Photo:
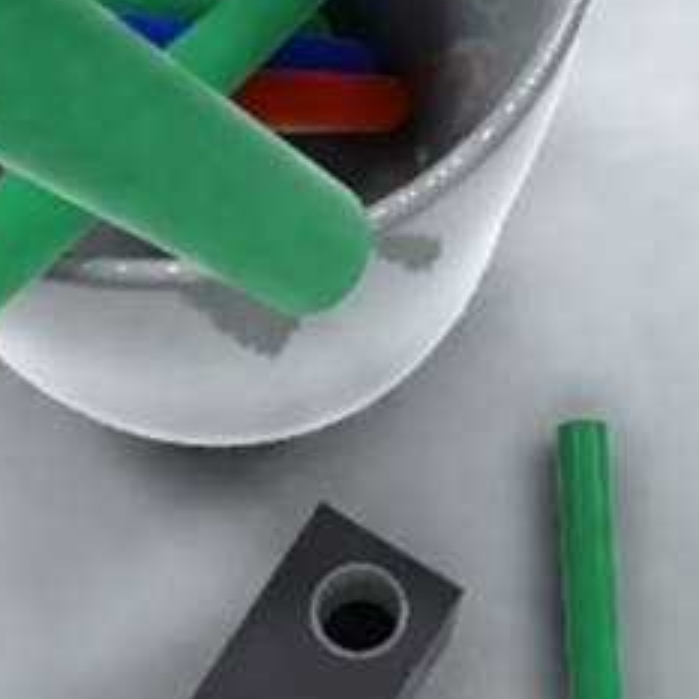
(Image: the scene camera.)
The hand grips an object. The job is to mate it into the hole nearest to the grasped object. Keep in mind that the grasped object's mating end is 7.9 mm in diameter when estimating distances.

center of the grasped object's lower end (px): (310, 248)
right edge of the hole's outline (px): (402, 611)
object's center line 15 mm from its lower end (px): (169, 160)
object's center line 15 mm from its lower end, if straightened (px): (298, 124)
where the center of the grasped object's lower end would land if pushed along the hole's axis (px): (342, 603)

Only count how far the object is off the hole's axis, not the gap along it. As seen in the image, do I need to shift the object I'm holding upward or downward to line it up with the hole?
downward

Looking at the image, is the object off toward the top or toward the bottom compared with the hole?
It's off toward the top of the image.

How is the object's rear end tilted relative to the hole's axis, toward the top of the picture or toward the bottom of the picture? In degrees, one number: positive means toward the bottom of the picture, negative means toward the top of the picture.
5

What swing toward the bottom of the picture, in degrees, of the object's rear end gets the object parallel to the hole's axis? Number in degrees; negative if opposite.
-5
